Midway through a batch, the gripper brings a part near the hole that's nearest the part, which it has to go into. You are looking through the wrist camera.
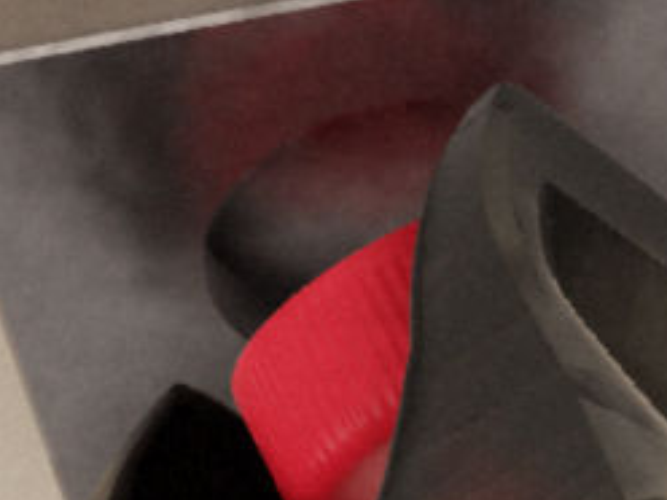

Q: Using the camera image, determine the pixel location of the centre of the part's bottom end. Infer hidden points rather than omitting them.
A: [414, 306]

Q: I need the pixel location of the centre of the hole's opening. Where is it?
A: [397, 245]

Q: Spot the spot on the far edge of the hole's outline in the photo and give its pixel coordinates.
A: [427, 363]

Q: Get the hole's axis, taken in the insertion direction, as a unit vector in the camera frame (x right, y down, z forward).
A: [-0.14, -0.65, 0.75]

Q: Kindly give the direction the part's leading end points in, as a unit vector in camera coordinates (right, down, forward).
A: [-0.41, -0.77, 0.49]

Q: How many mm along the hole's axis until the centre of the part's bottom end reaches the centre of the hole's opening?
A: 7.8 mm

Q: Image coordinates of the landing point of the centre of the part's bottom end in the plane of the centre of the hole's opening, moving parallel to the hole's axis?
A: [395, 231]

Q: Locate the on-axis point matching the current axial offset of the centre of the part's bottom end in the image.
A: [416, 320]

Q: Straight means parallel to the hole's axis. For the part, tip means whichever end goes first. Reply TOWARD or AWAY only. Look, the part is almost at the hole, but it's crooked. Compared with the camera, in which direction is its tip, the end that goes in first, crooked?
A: TOWARD

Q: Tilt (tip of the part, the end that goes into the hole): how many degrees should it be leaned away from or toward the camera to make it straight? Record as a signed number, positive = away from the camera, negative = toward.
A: 19°

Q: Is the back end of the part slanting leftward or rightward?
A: It slants rightward.

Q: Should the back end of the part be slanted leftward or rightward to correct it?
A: It should be slanted leftward.

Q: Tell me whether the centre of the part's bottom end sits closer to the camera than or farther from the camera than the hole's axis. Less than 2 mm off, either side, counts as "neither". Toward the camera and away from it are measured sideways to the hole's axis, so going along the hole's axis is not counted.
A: neither

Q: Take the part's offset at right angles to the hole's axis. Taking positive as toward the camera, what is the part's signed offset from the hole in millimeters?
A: +1.6 mm

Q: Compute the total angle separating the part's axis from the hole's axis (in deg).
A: 23 degrees
